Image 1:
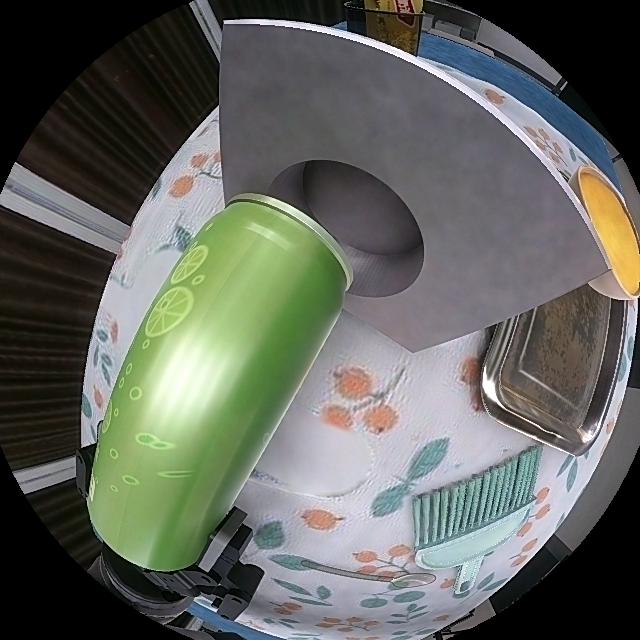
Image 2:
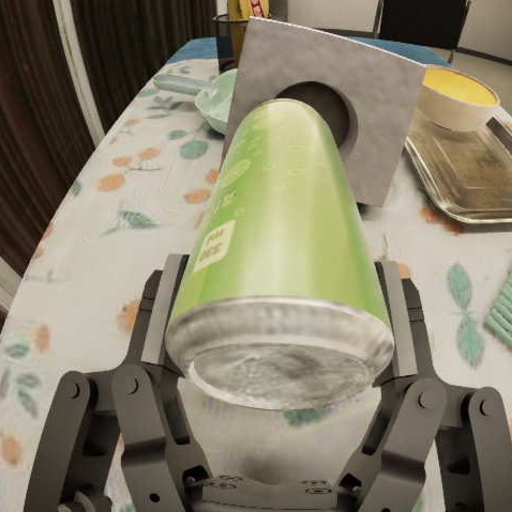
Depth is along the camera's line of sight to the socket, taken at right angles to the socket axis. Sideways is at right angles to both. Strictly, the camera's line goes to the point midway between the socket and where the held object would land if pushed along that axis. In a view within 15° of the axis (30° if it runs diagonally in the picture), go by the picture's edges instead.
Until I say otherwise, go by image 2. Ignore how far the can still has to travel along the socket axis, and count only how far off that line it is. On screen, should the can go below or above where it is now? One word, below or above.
above
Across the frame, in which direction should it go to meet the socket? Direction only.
right
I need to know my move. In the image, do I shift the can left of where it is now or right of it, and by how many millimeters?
Right of it, 17 mm
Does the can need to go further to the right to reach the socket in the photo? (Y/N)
Y
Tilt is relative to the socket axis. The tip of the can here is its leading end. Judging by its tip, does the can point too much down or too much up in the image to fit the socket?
up
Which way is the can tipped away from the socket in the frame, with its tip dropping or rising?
rising
